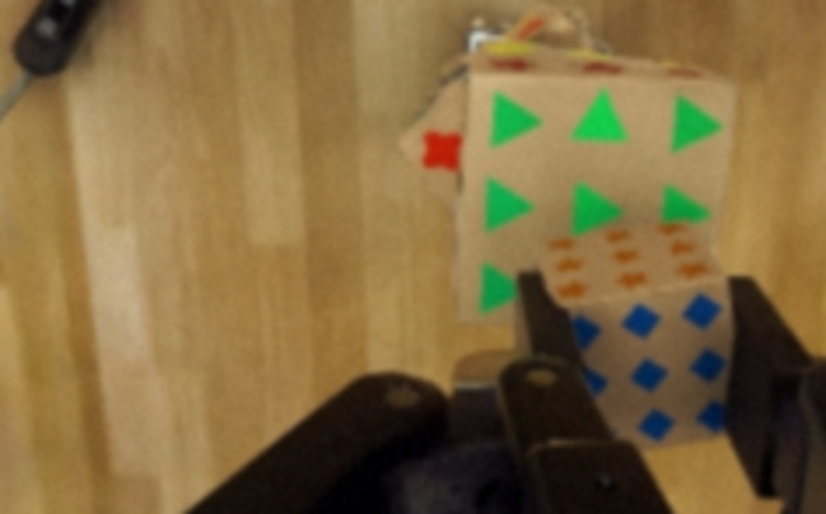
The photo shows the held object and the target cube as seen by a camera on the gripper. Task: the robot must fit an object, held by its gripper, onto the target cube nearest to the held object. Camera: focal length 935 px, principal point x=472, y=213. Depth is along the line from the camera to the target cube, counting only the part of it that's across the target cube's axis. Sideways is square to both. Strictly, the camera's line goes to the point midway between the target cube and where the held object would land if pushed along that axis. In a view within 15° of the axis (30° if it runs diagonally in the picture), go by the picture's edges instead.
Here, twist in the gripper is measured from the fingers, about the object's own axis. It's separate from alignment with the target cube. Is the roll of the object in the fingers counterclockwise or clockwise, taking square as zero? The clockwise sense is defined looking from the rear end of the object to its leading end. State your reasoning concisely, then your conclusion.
Across its leading end, its midline runs from x=544, y=309 to x=696, y=286
Square in the fingers, that would run from x=544, y=296 to x=696, y=299
So it's rolled about 11° counterclockwise
Answer: Counterclockwise

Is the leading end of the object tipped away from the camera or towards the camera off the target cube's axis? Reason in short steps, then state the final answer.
If it were straight, the object would be seen about 22° from end-on
It's seen about 26° from end-on
Its rear end leans 26 - 22 = 4° away from the camera, so its leading end points towards the camera
Answer: Towards

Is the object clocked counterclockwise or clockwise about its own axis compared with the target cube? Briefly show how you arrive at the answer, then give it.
Across its leading end, its midline runs from x=544, y=309 to x=696, y=286
Matched to the target cube, that would run from x=544, y=294 to x=696, y=301
So it's rolled about 12° counterclockwise
Answer: Counterclockwise

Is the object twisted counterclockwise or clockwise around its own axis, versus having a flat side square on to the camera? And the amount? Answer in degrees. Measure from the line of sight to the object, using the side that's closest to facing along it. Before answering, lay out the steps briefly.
Across its leading end, its midline runs from x=544, y=309 to x=696, y=286
Square to the camera, that would run from x=548, y=323 to x=693, y=272
So it's rolled about 12° clockwise
Answer: Clockwise, 12°

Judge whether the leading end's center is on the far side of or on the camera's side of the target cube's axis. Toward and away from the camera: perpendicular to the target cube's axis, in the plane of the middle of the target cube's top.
Far side

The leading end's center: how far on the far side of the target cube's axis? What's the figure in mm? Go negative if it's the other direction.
14.2
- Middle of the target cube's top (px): x=592, y=208
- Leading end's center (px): x=620, y=298
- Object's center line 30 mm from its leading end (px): x=648, y=373
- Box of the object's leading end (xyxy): [534, 215, 703, 375]
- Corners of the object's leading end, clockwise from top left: x=534, y=239, x=690, y=215, x=703, y=353, x=555, y=375
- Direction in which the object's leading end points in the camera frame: [-0.01, -0.33, 0.94]
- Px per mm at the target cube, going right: 4.8
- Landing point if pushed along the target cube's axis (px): x=610, y=270
